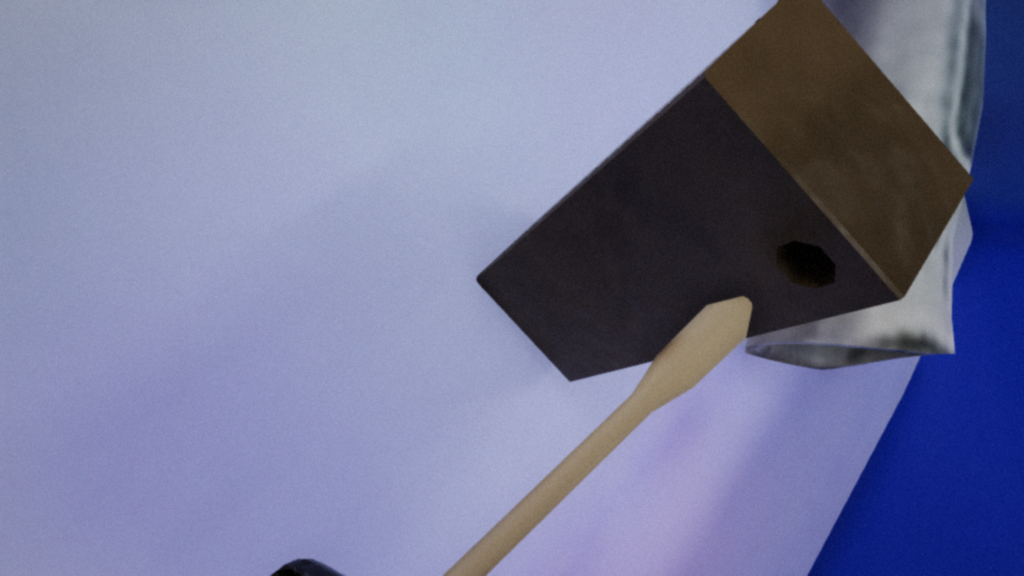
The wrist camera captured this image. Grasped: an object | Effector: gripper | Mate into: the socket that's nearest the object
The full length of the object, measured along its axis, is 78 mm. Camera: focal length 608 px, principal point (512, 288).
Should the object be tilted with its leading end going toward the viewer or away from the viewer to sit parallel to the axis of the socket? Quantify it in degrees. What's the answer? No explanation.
away, 6°
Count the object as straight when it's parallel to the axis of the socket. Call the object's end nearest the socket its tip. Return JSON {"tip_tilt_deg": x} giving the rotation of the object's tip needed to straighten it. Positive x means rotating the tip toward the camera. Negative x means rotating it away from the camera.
{"tip_tilt_deg": -6}
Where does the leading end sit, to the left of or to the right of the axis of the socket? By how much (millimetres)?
left, 2.4 mm
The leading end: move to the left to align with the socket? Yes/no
no
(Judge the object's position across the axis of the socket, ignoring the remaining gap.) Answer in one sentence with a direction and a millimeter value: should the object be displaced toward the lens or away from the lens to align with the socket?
It should be displaced 5.4 mm toward the lens.
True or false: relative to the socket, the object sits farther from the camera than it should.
True
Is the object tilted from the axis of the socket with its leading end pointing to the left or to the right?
right
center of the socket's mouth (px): (804, 265)
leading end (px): (745, 302)
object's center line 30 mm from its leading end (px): (530, 511)
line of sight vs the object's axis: 59°
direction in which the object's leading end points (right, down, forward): [0.74, -0.61, 0.28]
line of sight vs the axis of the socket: 47°
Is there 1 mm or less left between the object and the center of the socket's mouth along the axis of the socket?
no
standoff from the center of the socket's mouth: 3.3 mm
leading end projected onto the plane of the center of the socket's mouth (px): (761, 281)
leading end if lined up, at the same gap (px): (789, 287)
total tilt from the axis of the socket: 10°
